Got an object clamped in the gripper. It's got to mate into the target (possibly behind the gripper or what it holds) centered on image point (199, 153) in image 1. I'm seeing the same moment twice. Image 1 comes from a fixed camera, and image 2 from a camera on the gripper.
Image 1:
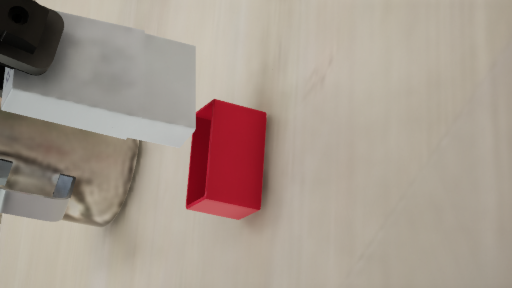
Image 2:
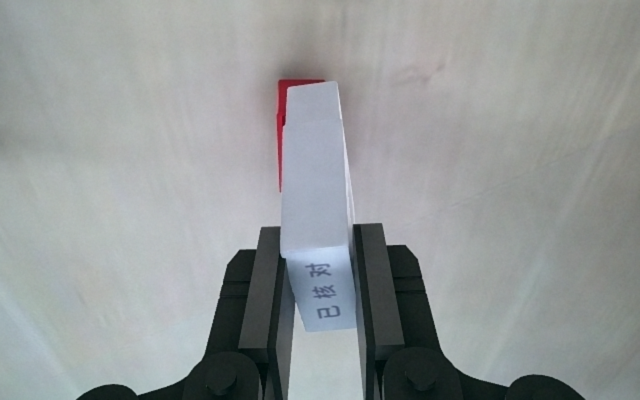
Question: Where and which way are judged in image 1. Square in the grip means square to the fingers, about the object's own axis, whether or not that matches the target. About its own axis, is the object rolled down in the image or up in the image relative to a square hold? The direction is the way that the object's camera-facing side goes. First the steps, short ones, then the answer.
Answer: Across its leading end, its midline runs from (187, 139) to (187, 55)
Square in the fingers, that would run from (185, 141) to (189, 53)
So it's rolled about 6° up in the image
Final answer: Up
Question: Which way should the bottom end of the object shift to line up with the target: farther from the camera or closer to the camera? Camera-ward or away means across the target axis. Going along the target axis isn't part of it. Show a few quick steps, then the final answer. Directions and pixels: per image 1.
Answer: Image 1: leading end at (187, 96), target at (199, 153)
Image 2: leading end at (320, 130), target at (302, 156)
Let g be the gap along the axis, d the offset away from image 1's camera, and s the offset downward in image 1
s ≈ -18.6 mm
In image 1 it looks 8.8 mm out along the axis: 0.93 g + 0.37 d + 0.01 s = 8.8
In image 2 it looks 5.7 mm across the axis (right is positive): -0.91 d - 0.4 s = 5.7
Solving: g = 8.9 mm, d = 1.9 mm
Final answer: Closer
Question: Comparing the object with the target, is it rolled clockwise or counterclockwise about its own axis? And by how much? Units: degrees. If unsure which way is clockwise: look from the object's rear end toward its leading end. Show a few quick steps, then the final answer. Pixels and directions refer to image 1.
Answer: Across its leading end, its midline runs from (187, 139) to (187, 55)
Matched to the target, that would run from (183, 142) to (190, 52)
So it's rolled about 10° counterclockwise
Final answer: Counterclockwise, 10°
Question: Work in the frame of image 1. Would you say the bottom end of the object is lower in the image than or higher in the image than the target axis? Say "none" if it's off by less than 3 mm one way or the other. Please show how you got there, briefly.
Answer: Leading end at (187, 96), target at (199, 153)
Gap along the axis ≈ 8.9 mm
Pushed straight in, it lands at (210, 102)
Its miss has a component of 52.4 px up in the image
Scale that way ≈ 2.83 px/mm
Offset = 52.4 / 2.83 = 18.5 mm
Final answer: Higher
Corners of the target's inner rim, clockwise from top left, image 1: (194, 114), (213, 100), (204, 196), (186, 206)
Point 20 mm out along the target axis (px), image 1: (146, 141)
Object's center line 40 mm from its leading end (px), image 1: (76, 71)
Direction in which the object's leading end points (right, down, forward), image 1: [0.89, 0.19, 0.41]
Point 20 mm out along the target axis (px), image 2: (303, 195)
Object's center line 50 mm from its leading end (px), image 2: (323, 253)
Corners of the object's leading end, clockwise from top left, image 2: (286, 87), (336, 80), (348, 167), (305, 172)
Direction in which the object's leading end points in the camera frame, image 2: [-0.02, -0.71, 0.70]
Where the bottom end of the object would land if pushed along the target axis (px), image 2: (319, 114)
